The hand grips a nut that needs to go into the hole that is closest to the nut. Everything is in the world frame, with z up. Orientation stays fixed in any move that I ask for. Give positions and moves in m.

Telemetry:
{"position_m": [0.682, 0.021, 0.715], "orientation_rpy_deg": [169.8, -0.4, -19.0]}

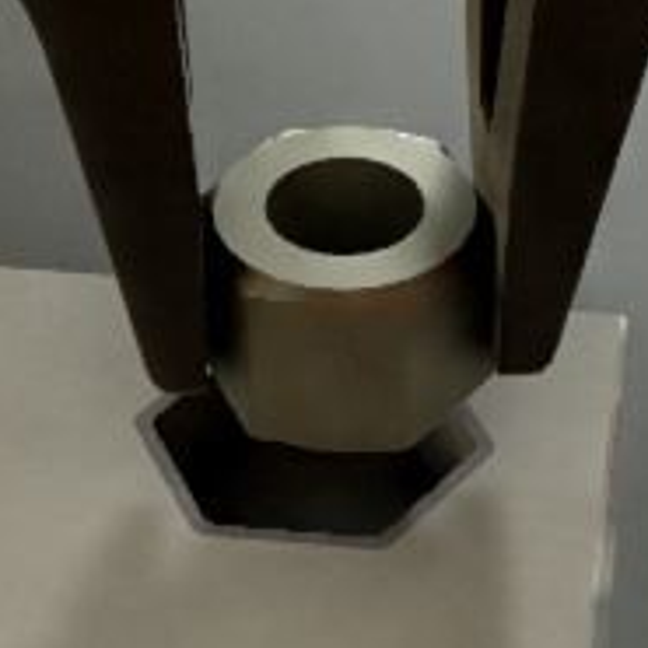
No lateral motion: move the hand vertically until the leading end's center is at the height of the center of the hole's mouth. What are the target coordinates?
[0.682, 0.021, 0.710]
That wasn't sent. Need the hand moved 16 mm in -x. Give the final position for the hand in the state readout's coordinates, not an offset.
[0.666, 0.021, 0.715]
